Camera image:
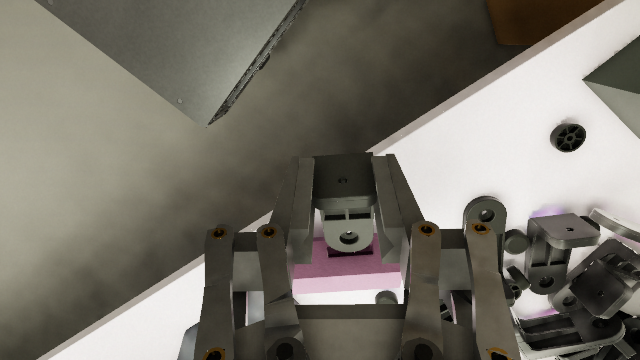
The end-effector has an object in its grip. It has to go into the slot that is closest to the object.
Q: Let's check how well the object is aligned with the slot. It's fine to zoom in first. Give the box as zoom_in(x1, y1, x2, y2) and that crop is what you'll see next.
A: zoom_in(290, 140, 430, 280)
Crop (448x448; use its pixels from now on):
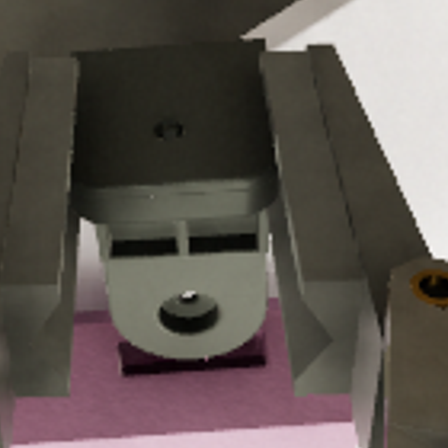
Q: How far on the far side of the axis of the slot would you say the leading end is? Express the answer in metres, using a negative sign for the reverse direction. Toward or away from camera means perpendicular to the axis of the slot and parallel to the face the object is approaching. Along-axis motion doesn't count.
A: 0.000
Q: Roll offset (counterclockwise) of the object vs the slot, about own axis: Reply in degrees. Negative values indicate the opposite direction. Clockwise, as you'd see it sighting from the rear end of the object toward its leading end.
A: -1.9
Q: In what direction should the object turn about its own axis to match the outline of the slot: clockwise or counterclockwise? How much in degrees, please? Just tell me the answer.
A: Counterclockwise, 1.9°
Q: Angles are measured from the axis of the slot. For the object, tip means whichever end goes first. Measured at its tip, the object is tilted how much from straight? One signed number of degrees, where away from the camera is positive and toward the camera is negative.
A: -13.9°
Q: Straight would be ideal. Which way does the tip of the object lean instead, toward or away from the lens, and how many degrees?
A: Toward the lens, 13.9°
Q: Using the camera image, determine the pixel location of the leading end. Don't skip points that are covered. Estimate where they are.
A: [192, 348]
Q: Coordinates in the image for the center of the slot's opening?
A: [192, 353]
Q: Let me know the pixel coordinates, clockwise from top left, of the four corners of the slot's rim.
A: [116, 341], [264, 330], [269, 366], [118, 377]
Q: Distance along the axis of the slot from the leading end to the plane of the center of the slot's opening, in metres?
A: 0.003 m
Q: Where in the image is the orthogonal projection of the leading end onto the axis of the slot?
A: [191, 347]
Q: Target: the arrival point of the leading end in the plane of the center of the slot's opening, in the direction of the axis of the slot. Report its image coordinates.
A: [192, 354]
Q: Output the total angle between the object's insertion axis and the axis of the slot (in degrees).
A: 13.9°
